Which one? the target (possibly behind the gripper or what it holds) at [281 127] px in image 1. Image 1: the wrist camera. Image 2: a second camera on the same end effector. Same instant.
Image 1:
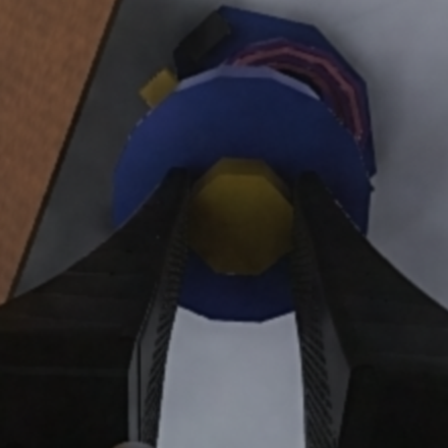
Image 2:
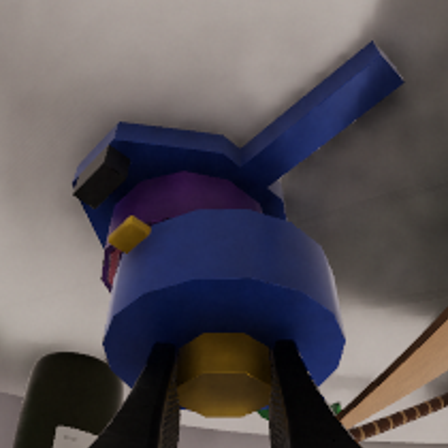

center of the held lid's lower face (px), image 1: [241, 171]
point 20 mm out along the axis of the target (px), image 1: [287, 141]
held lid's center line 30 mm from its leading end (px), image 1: [240, 209]
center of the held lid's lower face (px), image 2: [223, 291]
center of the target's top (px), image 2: [185, 280]
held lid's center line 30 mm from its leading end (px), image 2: [224, 368]
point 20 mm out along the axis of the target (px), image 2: [182, 324]
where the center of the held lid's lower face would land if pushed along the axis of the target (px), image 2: [224, 257]
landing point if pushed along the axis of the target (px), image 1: [241, 158]
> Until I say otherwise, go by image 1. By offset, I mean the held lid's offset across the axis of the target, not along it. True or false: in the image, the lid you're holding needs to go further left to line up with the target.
False
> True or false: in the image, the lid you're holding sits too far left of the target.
True
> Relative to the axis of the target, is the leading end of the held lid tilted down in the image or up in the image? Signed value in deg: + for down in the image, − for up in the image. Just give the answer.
-1
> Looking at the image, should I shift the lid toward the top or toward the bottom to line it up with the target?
Shift it toward the top of the image.
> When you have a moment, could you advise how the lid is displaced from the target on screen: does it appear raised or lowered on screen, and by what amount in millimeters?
Lowered, 11.6 mm
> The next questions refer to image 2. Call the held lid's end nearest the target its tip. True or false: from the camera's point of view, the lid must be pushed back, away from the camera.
True
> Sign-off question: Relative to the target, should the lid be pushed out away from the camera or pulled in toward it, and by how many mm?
Out away from the camera, 13.0 mm
